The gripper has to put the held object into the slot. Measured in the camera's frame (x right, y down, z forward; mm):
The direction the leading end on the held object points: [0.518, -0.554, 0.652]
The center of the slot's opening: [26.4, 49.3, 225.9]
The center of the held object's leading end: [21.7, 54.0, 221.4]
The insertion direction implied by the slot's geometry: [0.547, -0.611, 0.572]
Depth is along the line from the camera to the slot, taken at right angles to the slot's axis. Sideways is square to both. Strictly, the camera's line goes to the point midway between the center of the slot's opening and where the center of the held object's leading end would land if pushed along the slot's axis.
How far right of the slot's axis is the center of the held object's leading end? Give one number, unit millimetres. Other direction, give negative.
-0.4
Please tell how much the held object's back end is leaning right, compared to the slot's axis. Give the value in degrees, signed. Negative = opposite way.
1
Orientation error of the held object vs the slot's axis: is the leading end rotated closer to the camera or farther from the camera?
farther
